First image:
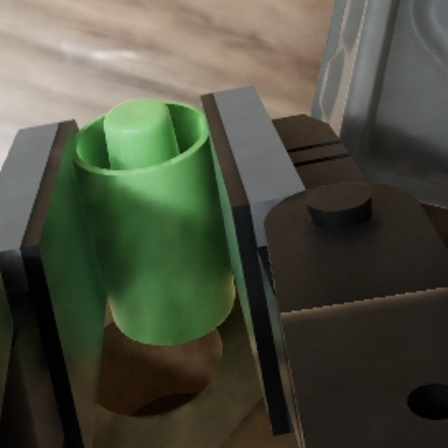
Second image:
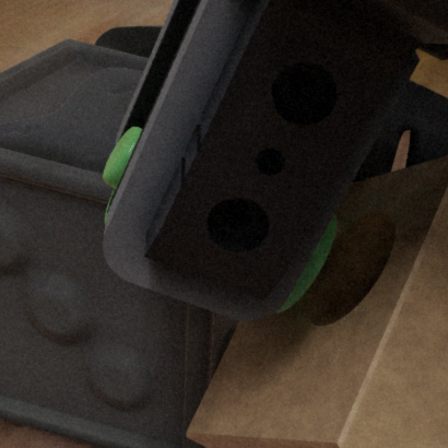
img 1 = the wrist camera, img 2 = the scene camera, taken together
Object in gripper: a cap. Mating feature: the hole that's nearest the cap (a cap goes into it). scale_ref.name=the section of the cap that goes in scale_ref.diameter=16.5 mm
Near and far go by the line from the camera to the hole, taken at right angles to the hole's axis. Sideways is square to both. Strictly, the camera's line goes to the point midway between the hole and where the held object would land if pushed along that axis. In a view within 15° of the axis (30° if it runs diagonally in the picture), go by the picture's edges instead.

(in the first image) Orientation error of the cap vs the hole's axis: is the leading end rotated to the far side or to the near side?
near side
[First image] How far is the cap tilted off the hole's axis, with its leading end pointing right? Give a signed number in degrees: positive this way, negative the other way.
-2.1
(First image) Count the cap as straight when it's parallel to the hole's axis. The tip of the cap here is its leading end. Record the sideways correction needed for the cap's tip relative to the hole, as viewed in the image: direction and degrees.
Right, 2.1°
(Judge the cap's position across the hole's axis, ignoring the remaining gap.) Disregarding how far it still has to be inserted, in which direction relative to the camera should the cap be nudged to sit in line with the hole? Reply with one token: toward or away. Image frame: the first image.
toward
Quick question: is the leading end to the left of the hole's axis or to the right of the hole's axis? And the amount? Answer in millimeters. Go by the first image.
right, 4.3 mm
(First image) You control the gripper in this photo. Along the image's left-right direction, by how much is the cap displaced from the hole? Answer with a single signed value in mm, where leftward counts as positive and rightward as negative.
-4.3 mm
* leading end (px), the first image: (174, 301)
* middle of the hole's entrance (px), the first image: (152, 356)
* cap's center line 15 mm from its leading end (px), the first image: (153, 200)
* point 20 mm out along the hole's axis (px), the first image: (117, 228)
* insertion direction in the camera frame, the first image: [0.19, 0.89, 0.41]
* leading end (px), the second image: (302, 261)
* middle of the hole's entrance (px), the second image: (349, 267)
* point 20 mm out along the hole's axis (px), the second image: (224, 180)
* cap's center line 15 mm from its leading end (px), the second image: (203, 203)
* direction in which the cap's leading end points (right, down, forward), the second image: [0.76, 0.44, 0.48]
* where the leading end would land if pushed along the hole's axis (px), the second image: (323, 275)
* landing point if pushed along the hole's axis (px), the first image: (179, 324)
